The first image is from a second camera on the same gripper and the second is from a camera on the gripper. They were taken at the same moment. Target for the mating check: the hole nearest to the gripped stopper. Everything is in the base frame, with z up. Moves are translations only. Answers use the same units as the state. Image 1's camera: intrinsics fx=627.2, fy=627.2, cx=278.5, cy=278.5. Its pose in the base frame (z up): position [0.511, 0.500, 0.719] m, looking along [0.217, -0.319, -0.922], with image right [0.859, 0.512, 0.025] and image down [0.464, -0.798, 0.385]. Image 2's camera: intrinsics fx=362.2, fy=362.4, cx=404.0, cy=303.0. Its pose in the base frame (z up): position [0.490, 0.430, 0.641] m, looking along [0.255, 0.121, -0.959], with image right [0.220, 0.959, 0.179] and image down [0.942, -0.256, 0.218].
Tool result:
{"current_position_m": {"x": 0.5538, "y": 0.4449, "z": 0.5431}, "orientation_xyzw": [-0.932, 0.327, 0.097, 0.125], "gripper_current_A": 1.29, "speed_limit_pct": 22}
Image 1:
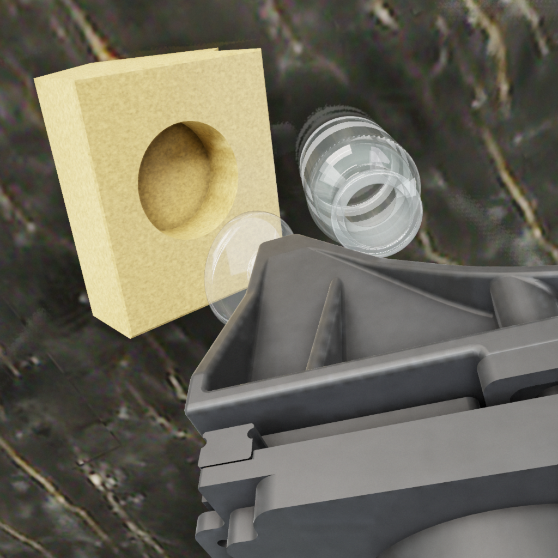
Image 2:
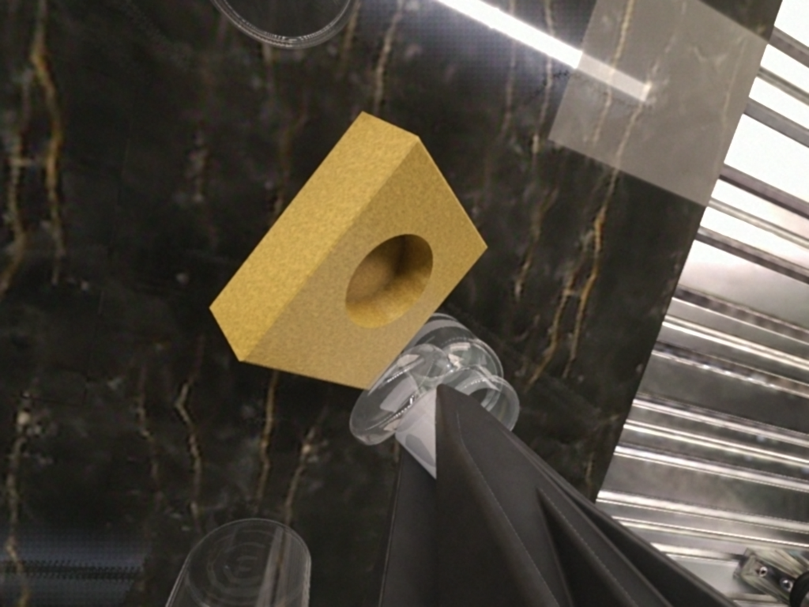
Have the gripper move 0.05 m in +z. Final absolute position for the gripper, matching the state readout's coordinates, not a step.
{"x": 0.5538, "y": 0.4449, "z": 0.5931}
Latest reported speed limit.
22%
